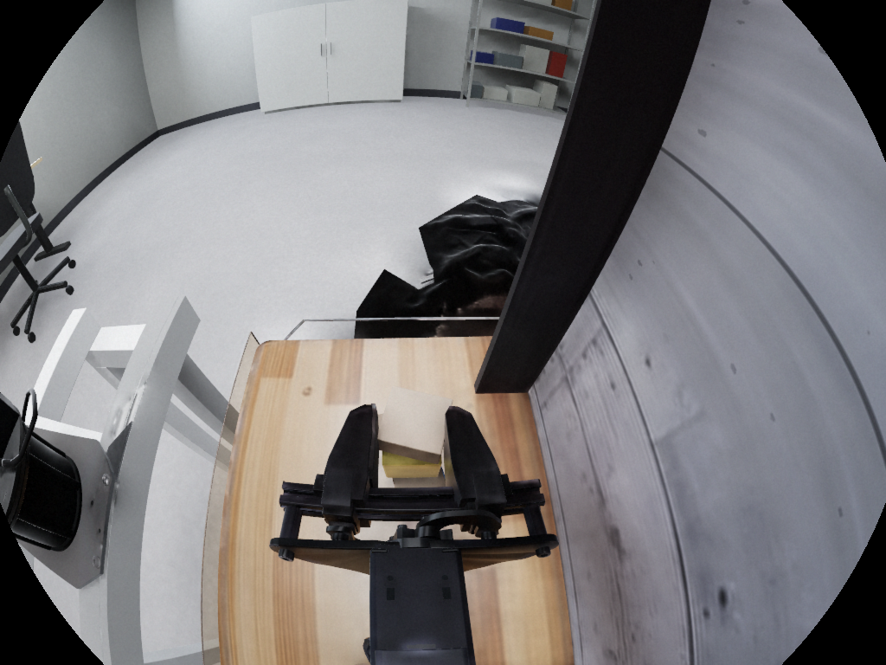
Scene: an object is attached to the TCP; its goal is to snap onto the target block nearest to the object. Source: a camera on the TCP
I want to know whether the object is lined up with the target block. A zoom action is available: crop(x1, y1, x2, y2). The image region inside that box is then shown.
crop(360, 360, 500, 500)
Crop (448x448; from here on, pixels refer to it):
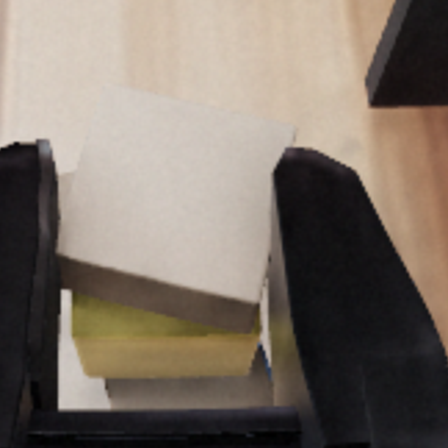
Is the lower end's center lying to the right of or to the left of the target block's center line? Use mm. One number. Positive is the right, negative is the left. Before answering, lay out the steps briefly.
Lower end at x=175, y=227, target block at x=164, y=253
Gap along the axis ≈ 5.5 mm
Pushed straight on, it lands at x=174, y=239
Its miss has a component of 10.5 px to the right
Scale that way ≈ 6.39 px/mm
Offset = 10.5 / 6.39 = 1.6 mm
=> 1.6
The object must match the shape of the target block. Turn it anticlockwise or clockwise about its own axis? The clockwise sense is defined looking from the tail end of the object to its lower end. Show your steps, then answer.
Across its lower end, its midline runs from x=81, y=204 to x=270, y=249
Matched to the target block, that would run from x=78, y=226 to x=271, y=226
So it's rolled about 15° clockwise
=> Anticlockwise
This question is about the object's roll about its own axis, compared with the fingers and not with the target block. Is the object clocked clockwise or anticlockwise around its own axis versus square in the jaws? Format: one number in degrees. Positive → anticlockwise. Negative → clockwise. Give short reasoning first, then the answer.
Across its lower end, its midline runs from x=81, y=204 to x=270, y=249
Square in the fingers, that would run from x=78, y=225 to x=271, y=227
So it's rolled about 14° clockwise
=> -14
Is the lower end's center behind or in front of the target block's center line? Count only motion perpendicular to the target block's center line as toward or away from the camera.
Behind
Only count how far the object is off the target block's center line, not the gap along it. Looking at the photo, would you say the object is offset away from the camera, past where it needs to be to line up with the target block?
Yes
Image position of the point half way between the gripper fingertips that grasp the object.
x=163, y=196
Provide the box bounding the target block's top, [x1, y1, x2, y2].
[68, 171, 263, 338]
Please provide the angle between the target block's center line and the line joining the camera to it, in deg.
20 deg
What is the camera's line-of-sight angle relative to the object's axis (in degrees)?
24 deg
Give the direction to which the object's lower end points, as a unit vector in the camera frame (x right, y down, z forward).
[-0.10, 0.66, 0.74]
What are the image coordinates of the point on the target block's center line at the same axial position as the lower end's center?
x=164, y=241
